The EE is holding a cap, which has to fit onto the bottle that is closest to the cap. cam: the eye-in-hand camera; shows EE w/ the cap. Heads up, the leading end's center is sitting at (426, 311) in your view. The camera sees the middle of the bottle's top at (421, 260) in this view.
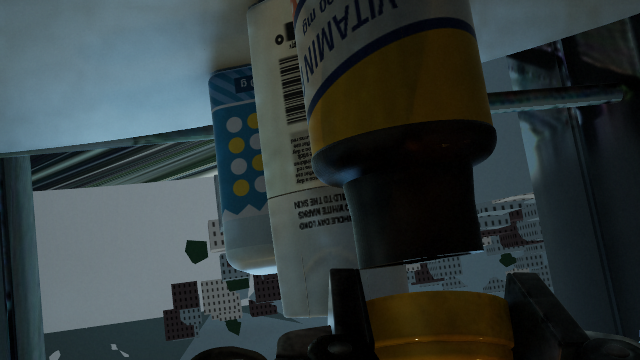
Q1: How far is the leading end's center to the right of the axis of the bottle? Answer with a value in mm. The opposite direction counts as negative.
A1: -0.6

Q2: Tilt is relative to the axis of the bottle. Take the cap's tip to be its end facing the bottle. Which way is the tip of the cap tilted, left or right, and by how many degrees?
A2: Right, 3.9 degrees

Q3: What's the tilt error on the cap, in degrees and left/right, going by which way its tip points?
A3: 3.9° right

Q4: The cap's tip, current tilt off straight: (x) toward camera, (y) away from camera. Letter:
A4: y

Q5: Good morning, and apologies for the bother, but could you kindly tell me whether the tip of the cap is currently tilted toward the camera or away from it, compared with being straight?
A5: Away
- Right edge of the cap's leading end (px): (508, 306)
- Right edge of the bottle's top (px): (484, 251)
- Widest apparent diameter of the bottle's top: 127 px
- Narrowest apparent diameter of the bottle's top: 5 px
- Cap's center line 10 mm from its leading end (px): (430, 352)
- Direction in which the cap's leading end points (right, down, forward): [-0.02, -0.91, 0.41]
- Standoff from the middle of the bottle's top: 12.6 mm
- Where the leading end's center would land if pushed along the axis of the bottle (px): (418, 261)
